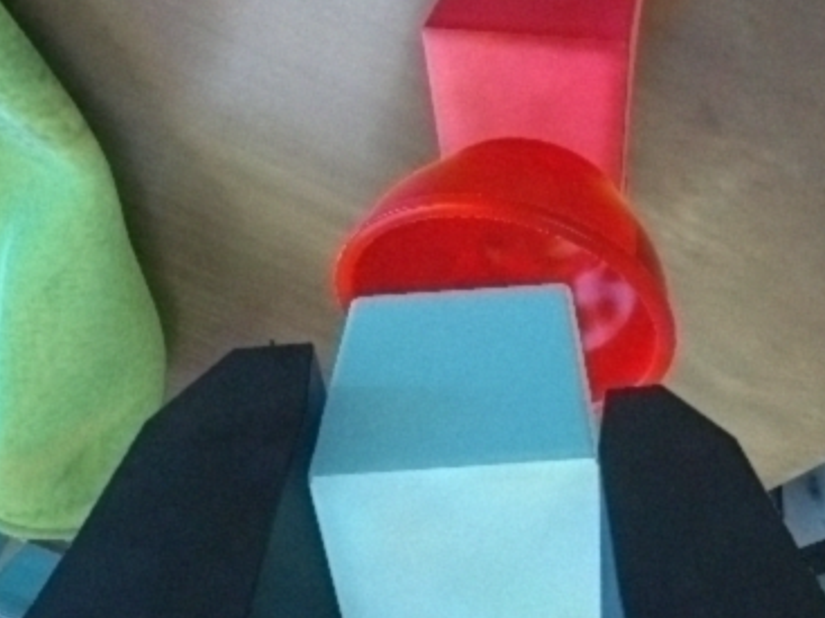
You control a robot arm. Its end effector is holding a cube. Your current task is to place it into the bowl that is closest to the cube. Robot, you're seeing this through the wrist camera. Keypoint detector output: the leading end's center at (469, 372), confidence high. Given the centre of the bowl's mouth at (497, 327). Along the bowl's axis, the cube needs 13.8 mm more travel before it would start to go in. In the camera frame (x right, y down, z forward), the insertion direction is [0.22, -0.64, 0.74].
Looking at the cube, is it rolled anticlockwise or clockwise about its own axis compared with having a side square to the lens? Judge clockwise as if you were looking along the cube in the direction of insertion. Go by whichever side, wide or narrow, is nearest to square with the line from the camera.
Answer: anticlockwise
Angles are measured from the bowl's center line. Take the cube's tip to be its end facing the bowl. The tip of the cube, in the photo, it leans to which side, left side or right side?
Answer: left
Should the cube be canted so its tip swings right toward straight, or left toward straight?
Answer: Right
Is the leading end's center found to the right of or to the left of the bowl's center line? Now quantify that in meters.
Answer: 0.0018 m left
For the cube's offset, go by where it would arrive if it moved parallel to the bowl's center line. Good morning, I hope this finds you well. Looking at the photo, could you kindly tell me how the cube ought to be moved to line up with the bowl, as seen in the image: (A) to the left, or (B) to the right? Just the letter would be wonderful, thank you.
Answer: B
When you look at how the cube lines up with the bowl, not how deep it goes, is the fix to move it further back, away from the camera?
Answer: Yes
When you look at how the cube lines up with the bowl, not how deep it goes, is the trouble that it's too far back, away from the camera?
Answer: No
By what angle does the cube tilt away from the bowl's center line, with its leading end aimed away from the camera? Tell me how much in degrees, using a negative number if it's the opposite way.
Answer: +19
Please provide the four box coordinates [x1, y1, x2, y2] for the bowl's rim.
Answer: [350, 218, 656, 412]
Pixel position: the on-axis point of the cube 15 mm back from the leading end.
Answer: (467, 485)
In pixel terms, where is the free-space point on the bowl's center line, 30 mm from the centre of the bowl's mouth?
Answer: (433, 562)
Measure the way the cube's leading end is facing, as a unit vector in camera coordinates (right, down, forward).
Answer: [-0.03, -0.42, 0.91]
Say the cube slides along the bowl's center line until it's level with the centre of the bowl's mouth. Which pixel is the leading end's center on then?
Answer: (497, 276)
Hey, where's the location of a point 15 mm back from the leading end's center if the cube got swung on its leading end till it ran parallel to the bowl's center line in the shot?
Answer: (430, 507)
